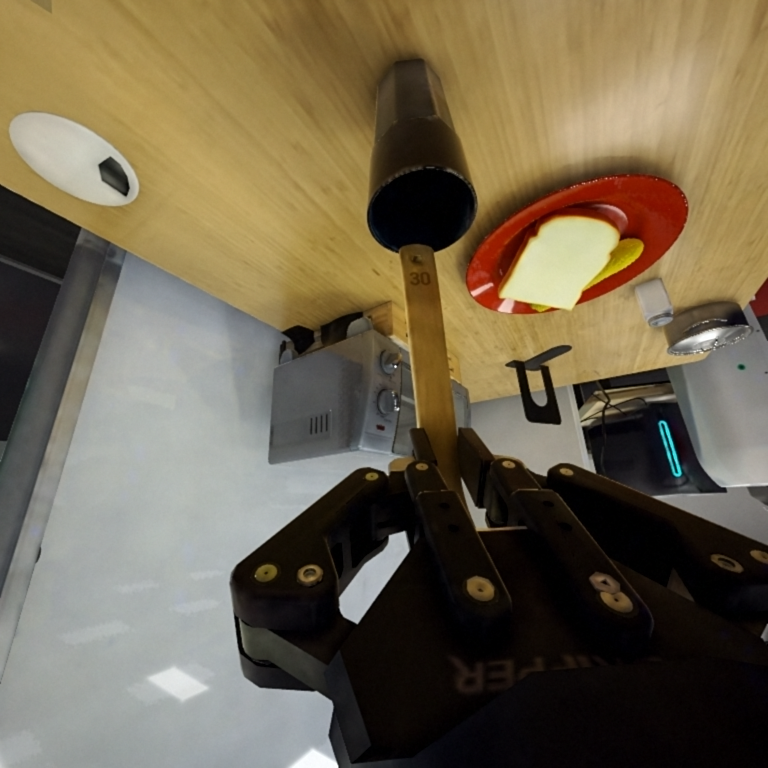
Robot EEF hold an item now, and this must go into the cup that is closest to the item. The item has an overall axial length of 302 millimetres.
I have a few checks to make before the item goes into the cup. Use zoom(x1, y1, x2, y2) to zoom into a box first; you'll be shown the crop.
zoom(270, 170, 510, 410)
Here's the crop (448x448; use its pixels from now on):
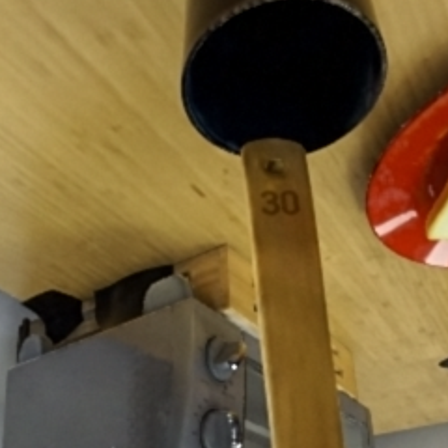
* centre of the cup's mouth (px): [282, 89]
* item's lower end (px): [270, 146]
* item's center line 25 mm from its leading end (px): [275, 194]
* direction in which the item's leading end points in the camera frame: [-0.04, -0.89, 0.46]
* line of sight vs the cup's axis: 45 deg

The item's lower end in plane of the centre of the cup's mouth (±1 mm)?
no
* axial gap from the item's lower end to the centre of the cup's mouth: 1.66 cm
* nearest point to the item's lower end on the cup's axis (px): [286, 125]
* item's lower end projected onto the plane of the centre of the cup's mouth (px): [267, 111]

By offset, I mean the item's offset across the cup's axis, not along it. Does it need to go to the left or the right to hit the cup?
right

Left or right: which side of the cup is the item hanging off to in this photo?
left

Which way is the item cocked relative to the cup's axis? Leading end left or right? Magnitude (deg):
1 deg left

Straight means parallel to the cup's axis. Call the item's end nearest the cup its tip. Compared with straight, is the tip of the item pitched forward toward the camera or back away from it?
The tip is pitched back away from the camera.

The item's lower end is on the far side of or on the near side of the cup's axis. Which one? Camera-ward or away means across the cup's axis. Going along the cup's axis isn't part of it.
far side

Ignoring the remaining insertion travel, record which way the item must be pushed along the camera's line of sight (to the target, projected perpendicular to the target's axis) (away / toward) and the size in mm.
Toward, 9.6 mm
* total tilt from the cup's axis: 8 deg
